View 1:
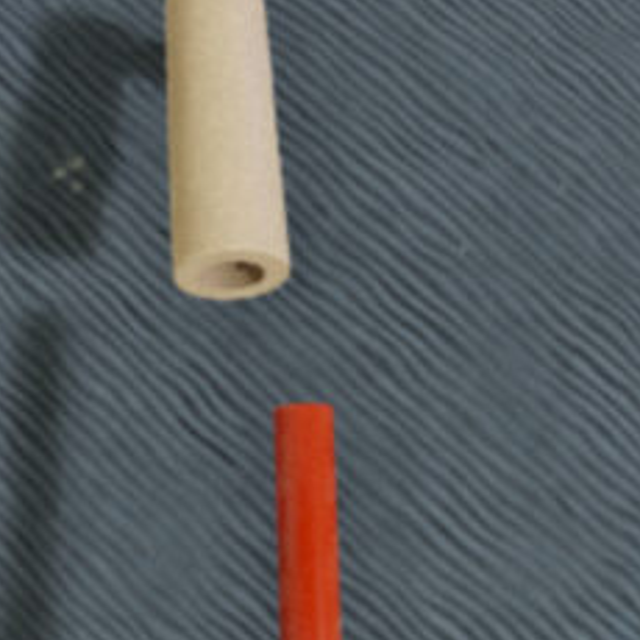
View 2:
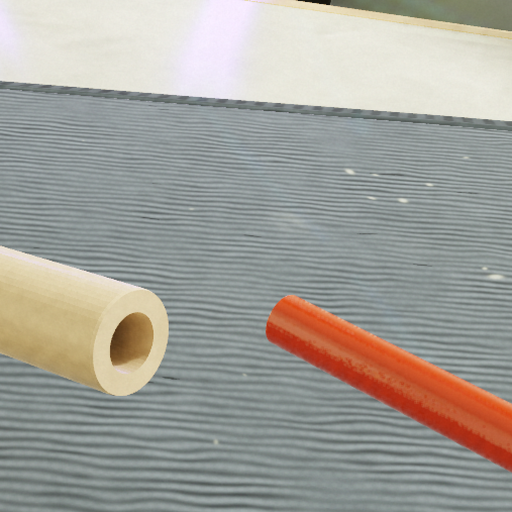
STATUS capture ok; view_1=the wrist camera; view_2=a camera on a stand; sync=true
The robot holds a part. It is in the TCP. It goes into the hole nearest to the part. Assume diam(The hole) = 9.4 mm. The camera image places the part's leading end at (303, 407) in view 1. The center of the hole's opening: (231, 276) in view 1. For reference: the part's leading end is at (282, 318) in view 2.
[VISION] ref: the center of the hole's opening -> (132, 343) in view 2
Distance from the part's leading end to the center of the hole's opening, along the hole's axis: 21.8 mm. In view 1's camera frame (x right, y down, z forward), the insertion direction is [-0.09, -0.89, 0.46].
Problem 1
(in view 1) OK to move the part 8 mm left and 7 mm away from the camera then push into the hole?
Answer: No. Tilt the part's back end 4 deg right and 9 deg towards the camera, pivoting on its leading end. Then make that move, and slide it straight in.
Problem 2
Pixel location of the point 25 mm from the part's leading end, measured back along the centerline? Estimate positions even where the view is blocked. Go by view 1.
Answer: (309, 608)
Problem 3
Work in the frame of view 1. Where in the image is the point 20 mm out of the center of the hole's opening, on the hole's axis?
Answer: (242, 413)
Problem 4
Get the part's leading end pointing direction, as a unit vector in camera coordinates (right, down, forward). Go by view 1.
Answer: [-0.03, -0.95, 0.31]
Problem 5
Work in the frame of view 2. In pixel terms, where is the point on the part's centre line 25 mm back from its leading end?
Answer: (432, 396)
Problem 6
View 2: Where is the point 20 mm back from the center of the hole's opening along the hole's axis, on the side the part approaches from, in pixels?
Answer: (238, 378)
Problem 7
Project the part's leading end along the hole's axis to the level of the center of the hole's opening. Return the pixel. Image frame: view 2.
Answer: (165, 285)
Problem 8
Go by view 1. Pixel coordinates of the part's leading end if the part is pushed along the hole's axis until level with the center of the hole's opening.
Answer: (287, 250)
